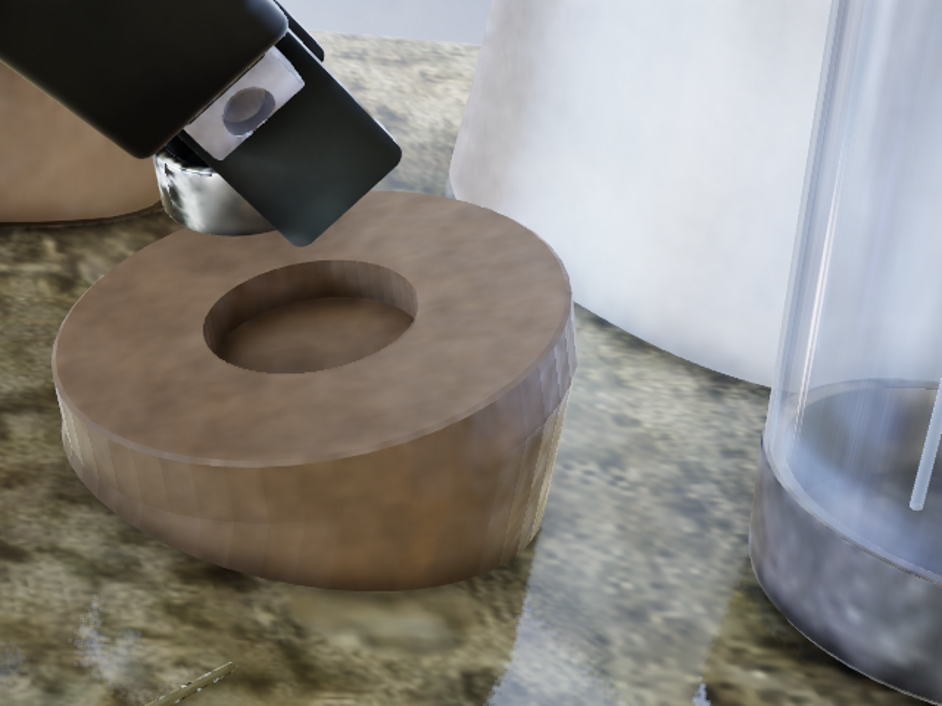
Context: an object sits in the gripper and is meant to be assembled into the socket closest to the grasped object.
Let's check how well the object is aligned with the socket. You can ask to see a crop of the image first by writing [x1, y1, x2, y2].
[20, 0, 550, 530]
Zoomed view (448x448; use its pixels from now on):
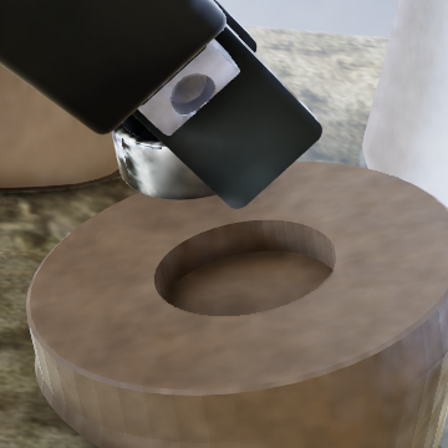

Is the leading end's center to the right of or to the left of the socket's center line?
Left

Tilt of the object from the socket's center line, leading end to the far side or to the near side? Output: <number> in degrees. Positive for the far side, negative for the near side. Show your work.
Leading end at [195, 156]
10 mm back along its center line: [187, 110]
If it were straight, that would be at [186, 108]
The difference has a component of 2.4 px to the near side
At about 2.44 px/mm, that's 2.4 / 2.44 = 1.0 mm
Its rear end leans asin(1.0 / 10) = 6° that way, so its leading end points to the far side
Final answer: 6

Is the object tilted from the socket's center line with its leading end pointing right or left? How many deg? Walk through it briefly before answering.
Leading end at [195, 156]
10 mm back along its center line: [187, 110]
If it were straight, that would be at [186, 108]
The difference has a component of 0.0 px right
At about 5.56 px/mm, that's 0.0 / 5.56 = 0.0 mm
Its rear end leans asin(0.0 / 10) = 0° that way
Final answer: 0 degrees

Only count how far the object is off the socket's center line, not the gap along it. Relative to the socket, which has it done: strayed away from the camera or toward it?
away

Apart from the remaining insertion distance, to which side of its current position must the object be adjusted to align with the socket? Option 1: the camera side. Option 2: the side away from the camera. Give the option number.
1
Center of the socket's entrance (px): [245, 266]
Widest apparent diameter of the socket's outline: 184 px
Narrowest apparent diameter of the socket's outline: 92 px
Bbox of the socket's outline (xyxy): [154, 219, 336, 316]
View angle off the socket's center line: 60 degrees
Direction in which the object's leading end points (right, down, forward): [0.10, 0.79, 0.60]
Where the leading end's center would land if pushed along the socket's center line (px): [208, 230]
